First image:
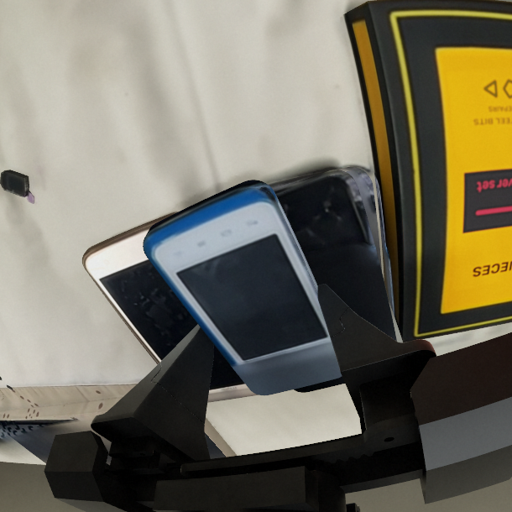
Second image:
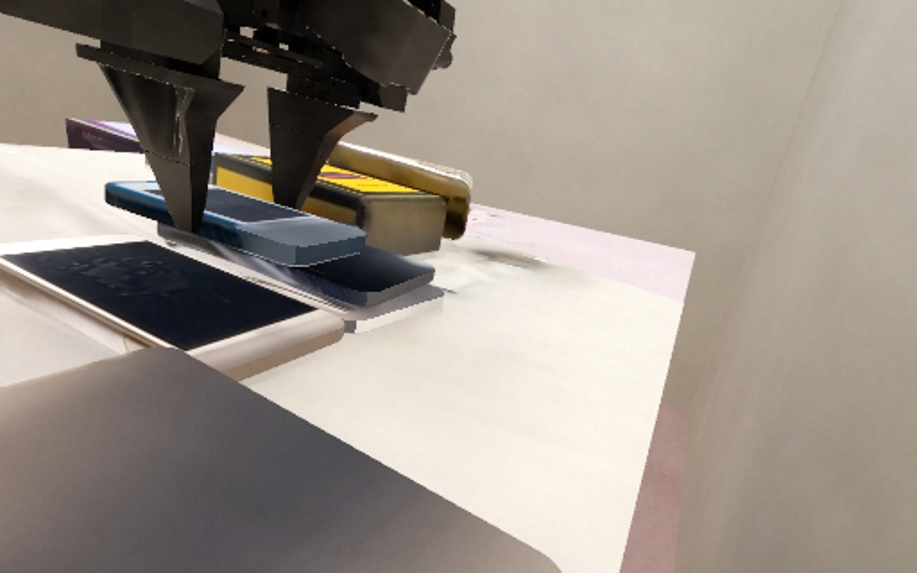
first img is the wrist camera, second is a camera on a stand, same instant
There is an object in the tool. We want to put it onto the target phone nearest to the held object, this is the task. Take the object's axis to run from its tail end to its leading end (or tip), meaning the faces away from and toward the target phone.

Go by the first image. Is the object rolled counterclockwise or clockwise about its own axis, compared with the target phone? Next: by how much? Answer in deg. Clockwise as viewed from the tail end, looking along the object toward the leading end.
1° counterclockwise

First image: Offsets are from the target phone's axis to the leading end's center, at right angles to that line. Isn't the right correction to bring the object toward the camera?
No

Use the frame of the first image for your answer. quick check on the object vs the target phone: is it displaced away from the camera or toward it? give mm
toward the camera, 11.9 mm

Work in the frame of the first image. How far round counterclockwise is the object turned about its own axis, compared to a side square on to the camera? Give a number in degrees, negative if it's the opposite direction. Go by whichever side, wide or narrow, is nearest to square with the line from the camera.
26

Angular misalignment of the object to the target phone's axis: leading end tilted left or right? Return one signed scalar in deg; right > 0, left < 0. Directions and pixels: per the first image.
0
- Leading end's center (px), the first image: (260, 304)
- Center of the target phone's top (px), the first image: (319, 311)
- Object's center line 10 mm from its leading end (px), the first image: (259, 317)
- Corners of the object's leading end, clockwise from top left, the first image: (141, 229), (265, 171), (349, 361), (257, 385)
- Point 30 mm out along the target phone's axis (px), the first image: (324, 353)
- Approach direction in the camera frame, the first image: [0.07, -0.68, 0.73]
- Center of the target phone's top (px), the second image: (300, 243)
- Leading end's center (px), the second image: (237, 227)
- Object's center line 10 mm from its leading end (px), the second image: (239, 208)
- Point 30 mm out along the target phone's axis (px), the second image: (306, 189)
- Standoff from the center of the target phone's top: 6.1 mm
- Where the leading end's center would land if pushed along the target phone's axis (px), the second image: (236, 238)
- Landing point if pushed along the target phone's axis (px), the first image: (260, 296)
